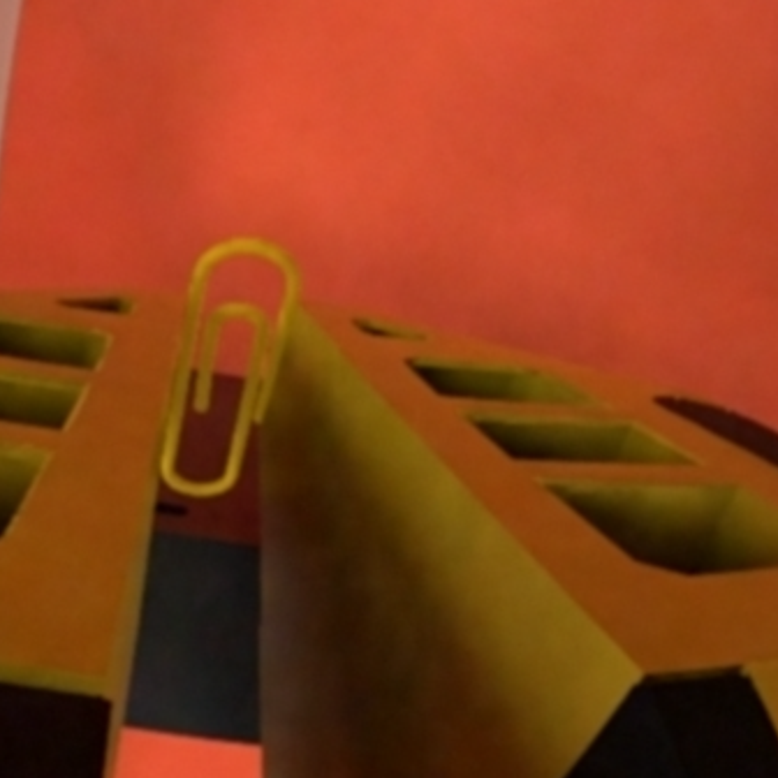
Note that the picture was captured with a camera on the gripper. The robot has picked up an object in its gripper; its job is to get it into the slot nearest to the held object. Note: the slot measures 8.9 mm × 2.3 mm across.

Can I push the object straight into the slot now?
Not yet. Tilt the object's tail end 26.0° away from the camera, pivoting on its leading end. Twist it 2.8° clockwise, as seen from its tail end. Move the object 5 mm left. Then guide it straight in.
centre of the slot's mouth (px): (147, 505)
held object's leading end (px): (195, 492)
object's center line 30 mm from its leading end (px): (235, 284)
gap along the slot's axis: 3 mm
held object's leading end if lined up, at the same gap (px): (150, 484)
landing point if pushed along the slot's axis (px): (191, 513)
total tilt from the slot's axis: 26.0°
